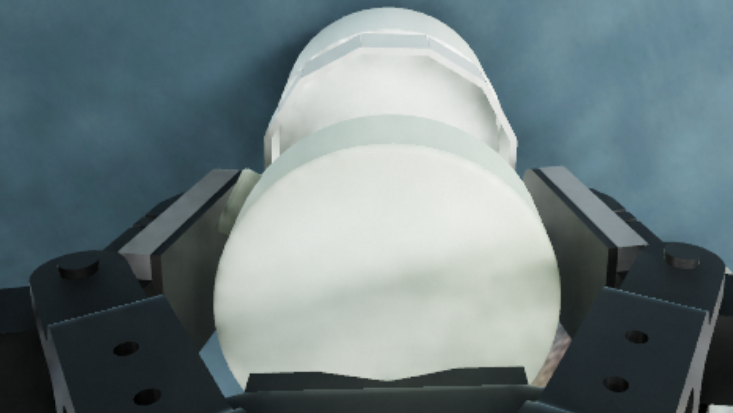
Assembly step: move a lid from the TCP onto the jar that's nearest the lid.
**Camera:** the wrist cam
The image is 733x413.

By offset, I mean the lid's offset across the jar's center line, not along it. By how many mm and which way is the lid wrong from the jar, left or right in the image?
1 mm left

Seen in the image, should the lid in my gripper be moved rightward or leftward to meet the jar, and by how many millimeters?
Rightward, 1 mm

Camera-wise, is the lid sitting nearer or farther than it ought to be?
farther

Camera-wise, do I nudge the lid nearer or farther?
nearer
